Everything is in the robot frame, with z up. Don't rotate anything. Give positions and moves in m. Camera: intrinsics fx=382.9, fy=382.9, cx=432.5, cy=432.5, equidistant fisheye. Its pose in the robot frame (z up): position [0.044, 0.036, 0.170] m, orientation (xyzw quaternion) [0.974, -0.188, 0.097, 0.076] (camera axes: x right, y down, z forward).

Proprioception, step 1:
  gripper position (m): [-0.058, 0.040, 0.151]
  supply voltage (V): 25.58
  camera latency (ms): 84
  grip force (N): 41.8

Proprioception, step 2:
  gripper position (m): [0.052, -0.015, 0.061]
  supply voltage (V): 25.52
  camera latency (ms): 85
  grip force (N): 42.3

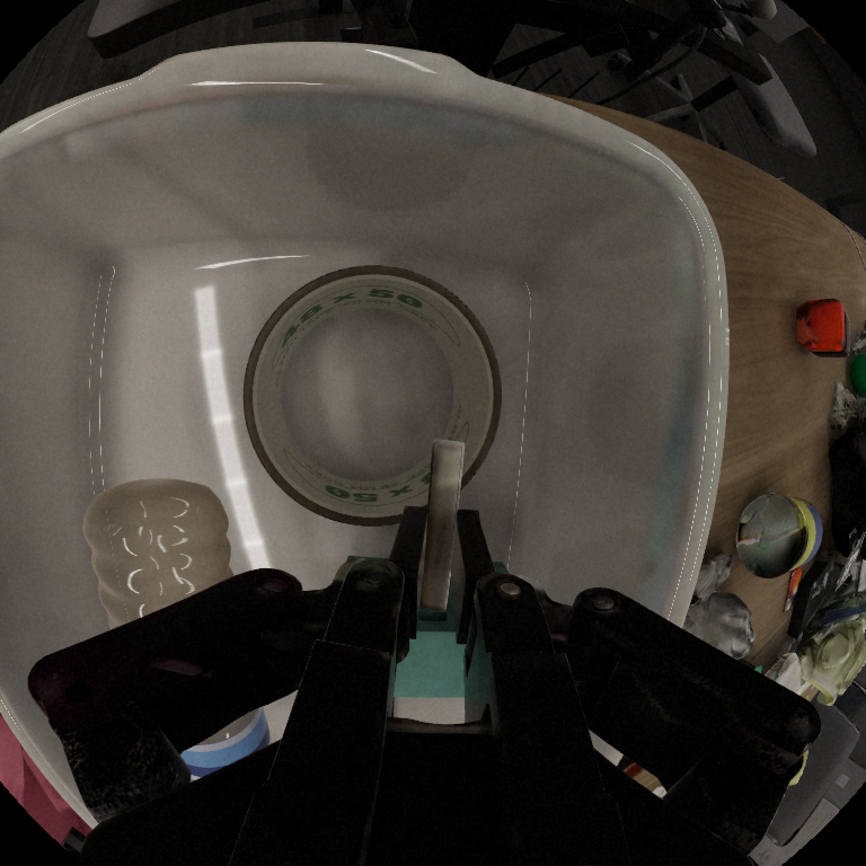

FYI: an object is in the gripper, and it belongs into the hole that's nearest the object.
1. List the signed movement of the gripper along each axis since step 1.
[0.110, -0.055, -0.090]
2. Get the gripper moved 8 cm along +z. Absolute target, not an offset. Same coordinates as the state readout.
[0.052, -0.015, 0.141]
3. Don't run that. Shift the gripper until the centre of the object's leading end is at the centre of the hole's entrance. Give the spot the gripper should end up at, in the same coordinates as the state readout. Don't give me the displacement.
[0.050, -0.020, 0.059]
